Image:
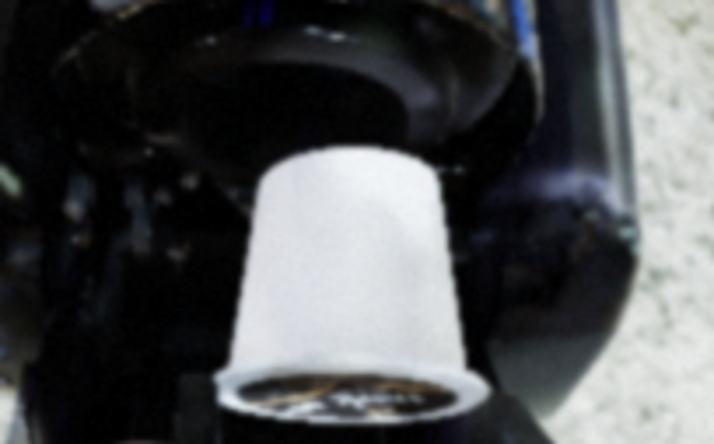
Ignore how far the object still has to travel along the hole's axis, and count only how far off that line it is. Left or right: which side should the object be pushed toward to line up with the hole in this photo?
left
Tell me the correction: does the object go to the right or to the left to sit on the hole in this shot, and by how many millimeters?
To the left, 12.3 millimeters
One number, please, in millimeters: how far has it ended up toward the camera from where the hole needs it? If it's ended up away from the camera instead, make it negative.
-8.2 mm
